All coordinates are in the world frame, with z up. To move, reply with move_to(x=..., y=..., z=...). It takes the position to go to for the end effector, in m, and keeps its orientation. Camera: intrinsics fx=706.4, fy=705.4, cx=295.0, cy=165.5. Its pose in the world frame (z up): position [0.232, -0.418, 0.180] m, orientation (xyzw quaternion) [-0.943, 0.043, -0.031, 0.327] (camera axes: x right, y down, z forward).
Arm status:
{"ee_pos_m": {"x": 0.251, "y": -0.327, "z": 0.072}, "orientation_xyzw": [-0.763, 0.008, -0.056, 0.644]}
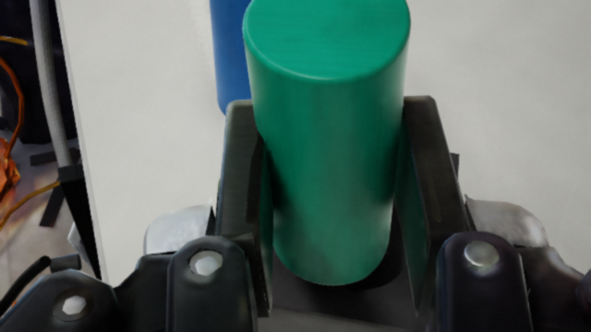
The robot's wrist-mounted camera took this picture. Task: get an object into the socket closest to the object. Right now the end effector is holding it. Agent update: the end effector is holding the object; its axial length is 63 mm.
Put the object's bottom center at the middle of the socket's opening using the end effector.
move_to(x=0.256, y=-0.322, z=0.066)
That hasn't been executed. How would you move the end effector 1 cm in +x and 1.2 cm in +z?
move_to(x=0.261, y=-0.327, z=0.084)
